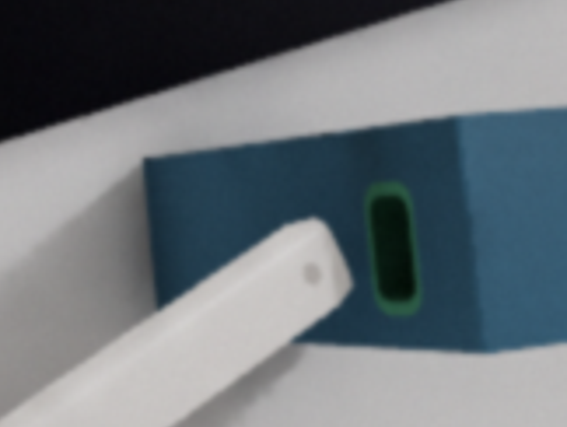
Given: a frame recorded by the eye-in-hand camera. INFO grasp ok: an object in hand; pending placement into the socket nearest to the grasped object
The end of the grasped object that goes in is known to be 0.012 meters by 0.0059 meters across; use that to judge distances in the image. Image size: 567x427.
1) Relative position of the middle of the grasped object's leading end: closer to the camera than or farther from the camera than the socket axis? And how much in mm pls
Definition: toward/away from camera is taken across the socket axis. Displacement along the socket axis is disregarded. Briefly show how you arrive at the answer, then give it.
Leading end at [331, 251], socket at [392, 248]
Gap along the axis ≈ 9.5 mm
Pushed straight in, it lands at [391, 245]
Its miss has a component of 0.9 px farther from the camera
Scale that way ≈ 4.59 px/mm
Offset = 0.9 / 4.59 = 0.2 mm
Final answer: farther, 0.2 mm
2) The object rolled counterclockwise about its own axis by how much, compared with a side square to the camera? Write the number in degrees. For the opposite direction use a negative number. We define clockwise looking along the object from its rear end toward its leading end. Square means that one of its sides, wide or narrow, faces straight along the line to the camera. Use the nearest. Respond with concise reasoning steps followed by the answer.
Across its leading end, its midline runs from [314, 215] to [348, 288]
Square to the camera, that would run from [306, 218] to [356, 285]
So it's rolled about 19° clockwise
Final answer: -19
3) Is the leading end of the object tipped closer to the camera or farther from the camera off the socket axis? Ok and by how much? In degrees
farther, 8°
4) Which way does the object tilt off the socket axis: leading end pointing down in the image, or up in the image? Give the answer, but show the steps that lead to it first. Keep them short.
Leading end at [331, 251]
30 mm back along its center line: [175, 361]
If it were straight, that would be at [131, 273]
The difference has a component of 91.7 px down in the image
At about 8.11 px/mm, that's 91.7 / 8.11 = 11.3 mm
Its rear end leans asin(11.3 / 30) = 22° that way, so its leading end points up in the image
Final answer: up
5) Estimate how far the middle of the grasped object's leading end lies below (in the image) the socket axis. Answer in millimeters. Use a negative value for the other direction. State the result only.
-0.4
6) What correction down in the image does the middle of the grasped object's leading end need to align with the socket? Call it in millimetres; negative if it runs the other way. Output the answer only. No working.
0.4
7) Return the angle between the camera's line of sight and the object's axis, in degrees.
51°
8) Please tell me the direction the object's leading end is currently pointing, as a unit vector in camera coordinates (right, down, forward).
[0.76, -0.41, 0.50]
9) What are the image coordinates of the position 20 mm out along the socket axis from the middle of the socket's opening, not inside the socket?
[265, 262]
